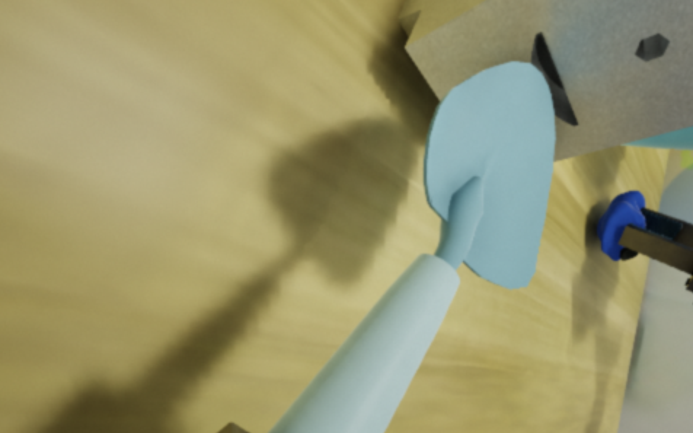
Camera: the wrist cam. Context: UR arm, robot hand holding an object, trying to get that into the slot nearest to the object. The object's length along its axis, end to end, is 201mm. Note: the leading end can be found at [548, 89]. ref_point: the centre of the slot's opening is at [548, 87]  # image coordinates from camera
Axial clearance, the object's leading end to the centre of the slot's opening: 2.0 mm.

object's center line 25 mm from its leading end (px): [525, 121]
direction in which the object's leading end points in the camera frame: [0.54, -0.69, 0.48]
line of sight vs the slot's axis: 35.0 deg
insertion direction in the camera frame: [0.26, -0.83, 0.50]
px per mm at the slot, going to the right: 2.5
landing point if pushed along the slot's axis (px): [548, 87]
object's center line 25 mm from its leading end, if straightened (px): [543, 129]
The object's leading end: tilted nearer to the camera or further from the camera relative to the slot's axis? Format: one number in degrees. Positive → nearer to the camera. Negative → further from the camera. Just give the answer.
-7.2
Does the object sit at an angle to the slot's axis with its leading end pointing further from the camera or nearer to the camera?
further
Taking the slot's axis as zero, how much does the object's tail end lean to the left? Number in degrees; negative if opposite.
16.1
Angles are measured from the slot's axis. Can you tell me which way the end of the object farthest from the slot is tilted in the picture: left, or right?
Left
